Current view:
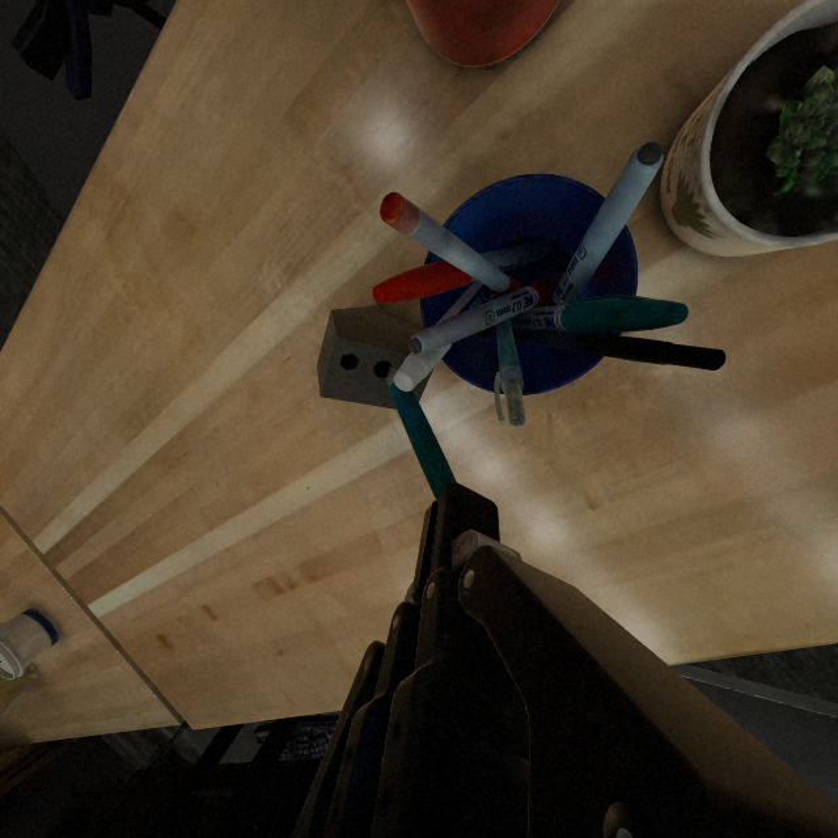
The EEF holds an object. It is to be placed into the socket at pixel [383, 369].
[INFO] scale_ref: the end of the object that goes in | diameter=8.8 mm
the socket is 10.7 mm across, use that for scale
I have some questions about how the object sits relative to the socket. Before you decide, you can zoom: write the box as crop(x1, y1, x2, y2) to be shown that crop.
crop(320, 310, 460, 450)
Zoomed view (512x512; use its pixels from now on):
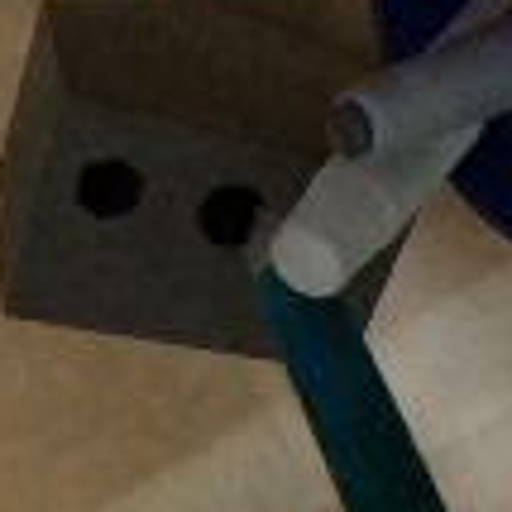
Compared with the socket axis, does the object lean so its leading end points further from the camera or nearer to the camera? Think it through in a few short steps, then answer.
If it were straight, the object would be seen about 31° from end-on
It's seen about 45° from end-on
Its back end leans 45 - 31 = 14° further from the camera, so its leading end points nearer to the camera
=> Nearer
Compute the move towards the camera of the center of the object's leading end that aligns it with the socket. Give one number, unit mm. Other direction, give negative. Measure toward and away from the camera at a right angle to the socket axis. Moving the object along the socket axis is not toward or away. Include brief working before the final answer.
Leading end at x=258, y=208, socket at x=233, y=216
Gap along the axis ≈ 10.5 mm
Pushed straight in, it lands at x=242, y=173
Its miss has a component of 35.0 px nearer to the camera
Scale that way ≈ 5.94 px/mm
Offset = 35.0 / 5.94 = 5.9 mm
=> -5.9
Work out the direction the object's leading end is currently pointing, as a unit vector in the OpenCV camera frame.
[-0.35, -0.74, 0.58]
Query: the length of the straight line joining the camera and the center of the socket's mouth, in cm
19.5 cm
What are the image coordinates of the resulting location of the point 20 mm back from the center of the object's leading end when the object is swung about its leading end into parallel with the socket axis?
x=291, y=282
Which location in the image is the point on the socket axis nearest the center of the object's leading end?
x=247, y=251
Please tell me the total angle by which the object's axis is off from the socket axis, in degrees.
14
